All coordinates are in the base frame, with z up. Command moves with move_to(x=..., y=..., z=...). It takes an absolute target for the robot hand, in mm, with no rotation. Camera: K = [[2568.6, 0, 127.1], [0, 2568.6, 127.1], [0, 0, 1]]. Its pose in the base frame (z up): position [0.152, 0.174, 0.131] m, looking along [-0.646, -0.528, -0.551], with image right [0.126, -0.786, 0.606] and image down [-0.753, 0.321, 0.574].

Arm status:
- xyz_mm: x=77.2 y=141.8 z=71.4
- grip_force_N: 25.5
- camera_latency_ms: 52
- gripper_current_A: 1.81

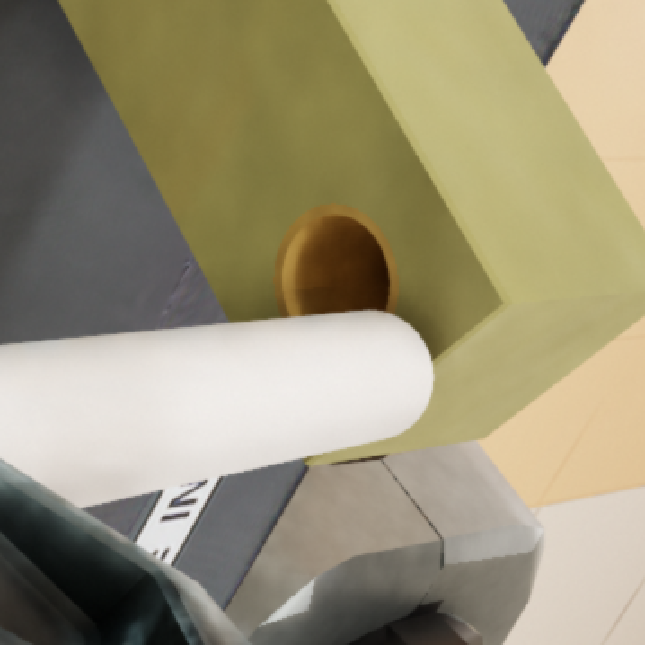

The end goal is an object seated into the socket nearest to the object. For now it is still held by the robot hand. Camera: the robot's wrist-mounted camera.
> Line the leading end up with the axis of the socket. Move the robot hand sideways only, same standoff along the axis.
move_to(x=78.9, y=141.1, z=64.2)
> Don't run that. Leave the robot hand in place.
move_to(x=77.2, y=141.8, z=71.4)
